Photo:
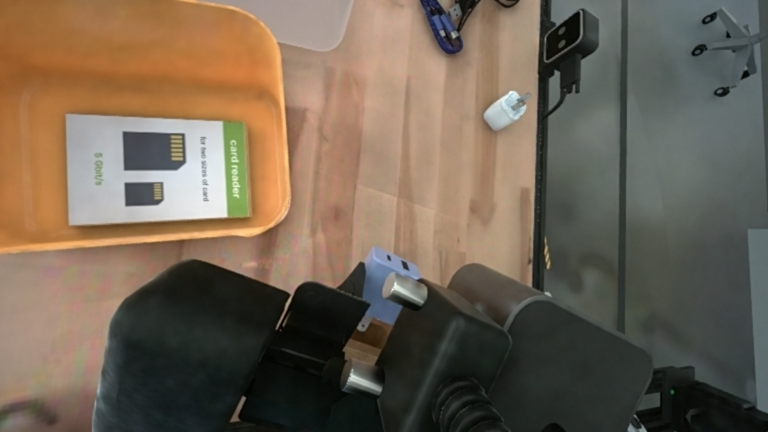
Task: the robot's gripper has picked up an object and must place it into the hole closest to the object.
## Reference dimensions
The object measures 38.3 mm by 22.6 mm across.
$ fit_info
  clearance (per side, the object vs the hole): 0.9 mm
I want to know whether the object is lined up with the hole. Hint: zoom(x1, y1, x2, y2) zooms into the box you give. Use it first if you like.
zoom(300, 260, 430, 390)
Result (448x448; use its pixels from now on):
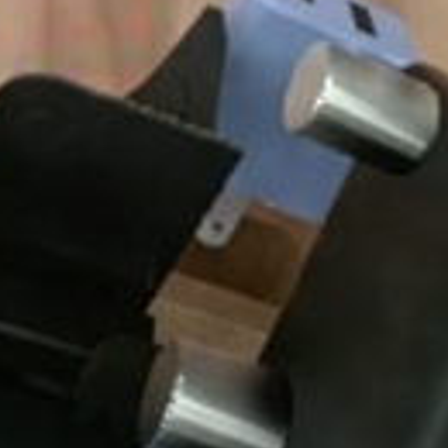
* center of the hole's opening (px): [223, 245]
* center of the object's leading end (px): [208, 219]
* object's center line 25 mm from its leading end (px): [263, 128]
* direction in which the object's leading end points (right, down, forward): [-0.48, 0.85, 0.21]
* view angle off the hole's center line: 54°
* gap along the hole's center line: 5 mm
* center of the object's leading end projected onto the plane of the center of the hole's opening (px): [197, 237]
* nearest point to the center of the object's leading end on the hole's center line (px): [233, 227]

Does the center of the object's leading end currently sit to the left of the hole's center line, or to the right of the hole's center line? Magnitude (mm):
6 mm left

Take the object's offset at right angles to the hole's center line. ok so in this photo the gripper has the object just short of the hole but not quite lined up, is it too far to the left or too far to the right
too far to the left

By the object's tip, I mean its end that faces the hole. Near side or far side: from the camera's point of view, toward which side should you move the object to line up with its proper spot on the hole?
Far side

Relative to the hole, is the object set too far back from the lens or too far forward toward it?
Too far forward toward the lens, 3 mm.

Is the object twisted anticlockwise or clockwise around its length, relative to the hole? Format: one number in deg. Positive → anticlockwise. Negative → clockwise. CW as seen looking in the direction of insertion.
-2
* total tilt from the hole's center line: 1°
